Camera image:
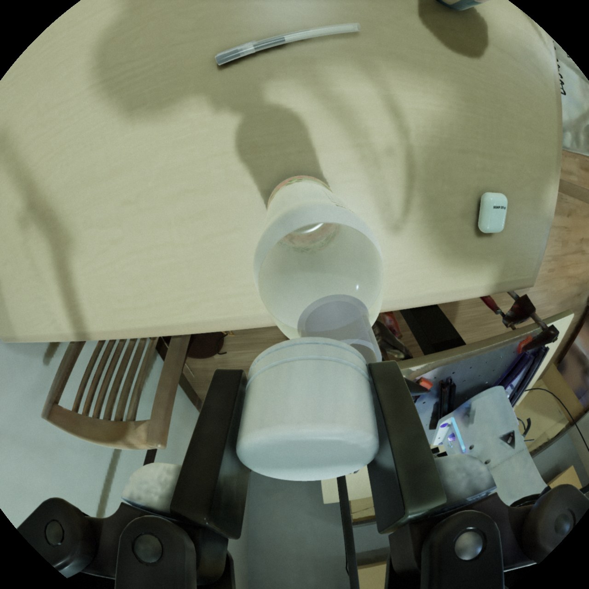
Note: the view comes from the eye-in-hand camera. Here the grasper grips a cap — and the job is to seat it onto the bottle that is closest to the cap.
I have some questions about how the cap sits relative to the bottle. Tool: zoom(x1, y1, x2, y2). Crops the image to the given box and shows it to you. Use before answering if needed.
zoom(160, 210, 410, 460)
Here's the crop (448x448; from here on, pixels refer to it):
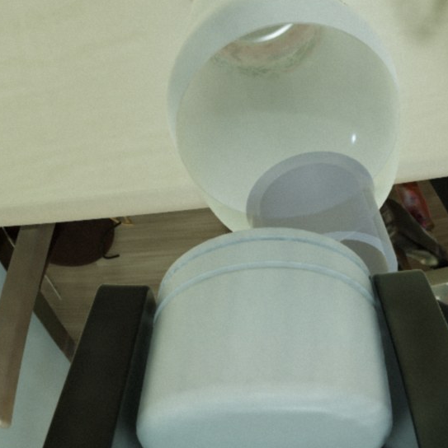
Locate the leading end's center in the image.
[265, 304]
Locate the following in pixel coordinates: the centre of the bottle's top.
[328, 284]
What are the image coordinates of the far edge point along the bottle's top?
[331, 323]
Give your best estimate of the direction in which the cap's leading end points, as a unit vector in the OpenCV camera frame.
[0.02, -0.51, 0.86]
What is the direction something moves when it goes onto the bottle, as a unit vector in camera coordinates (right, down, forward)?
[-0.04, -0.55, 0.84]
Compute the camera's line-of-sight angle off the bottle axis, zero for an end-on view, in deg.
52
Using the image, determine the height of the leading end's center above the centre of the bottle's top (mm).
8.4
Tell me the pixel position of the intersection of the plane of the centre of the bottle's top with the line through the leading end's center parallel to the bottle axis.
[261, 263]
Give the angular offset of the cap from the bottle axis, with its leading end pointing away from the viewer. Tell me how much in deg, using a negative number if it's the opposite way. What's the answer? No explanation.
3
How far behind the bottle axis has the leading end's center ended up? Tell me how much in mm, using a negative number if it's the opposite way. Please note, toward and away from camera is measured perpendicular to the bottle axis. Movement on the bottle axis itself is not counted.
-8.4
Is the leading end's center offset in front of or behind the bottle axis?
In front
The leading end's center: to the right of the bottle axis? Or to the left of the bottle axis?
Left
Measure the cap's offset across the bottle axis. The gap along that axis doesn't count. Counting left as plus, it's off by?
10.3 mm
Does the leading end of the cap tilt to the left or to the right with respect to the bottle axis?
Right
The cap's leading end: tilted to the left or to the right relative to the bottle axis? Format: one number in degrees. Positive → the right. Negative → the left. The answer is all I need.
3
